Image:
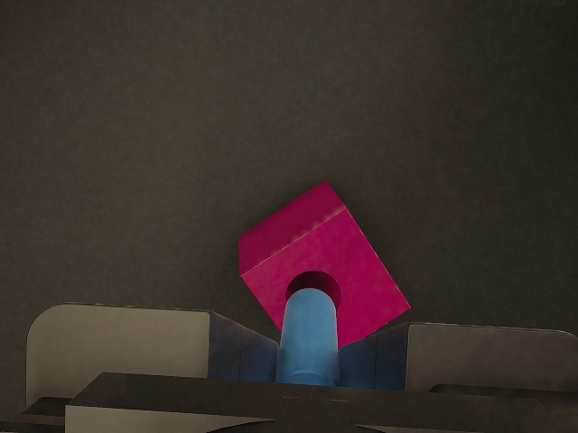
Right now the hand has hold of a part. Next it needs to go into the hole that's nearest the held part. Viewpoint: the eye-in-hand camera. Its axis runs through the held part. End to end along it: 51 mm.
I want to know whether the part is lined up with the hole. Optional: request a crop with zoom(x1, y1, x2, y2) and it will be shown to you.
zoom(160, 163, 430, 433)
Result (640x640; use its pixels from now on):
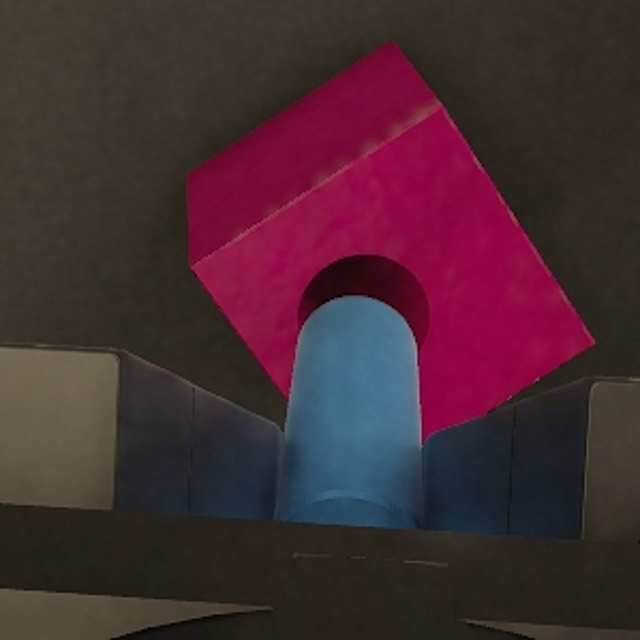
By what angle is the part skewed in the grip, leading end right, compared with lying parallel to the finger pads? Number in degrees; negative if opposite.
-1
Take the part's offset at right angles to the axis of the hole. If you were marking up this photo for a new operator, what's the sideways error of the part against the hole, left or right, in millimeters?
Left, 2 mm
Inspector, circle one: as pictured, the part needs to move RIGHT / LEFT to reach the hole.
Right
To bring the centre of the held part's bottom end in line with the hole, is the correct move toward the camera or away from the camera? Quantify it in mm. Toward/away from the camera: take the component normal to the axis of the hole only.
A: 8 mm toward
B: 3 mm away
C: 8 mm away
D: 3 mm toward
C
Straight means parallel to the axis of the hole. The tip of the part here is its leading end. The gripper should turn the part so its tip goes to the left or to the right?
So the tip goes to the left.
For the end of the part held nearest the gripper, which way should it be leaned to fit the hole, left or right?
right
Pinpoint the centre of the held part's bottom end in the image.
(357, 350)
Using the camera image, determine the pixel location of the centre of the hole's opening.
(364, 317)
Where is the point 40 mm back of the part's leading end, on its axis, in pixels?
(351, 507)
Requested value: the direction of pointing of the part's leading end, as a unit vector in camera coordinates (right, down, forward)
[0.05, -0.28, 0.96]
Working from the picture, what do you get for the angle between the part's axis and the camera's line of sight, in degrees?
25°
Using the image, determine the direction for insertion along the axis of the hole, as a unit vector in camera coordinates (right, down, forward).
[-0.09, -0.25, 0.97]
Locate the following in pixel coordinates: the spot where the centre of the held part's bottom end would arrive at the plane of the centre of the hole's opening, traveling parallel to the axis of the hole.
(334, 275)
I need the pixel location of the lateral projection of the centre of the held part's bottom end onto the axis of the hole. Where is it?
(391, 397)
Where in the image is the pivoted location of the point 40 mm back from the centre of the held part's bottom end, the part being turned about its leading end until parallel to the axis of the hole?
(403, 497)
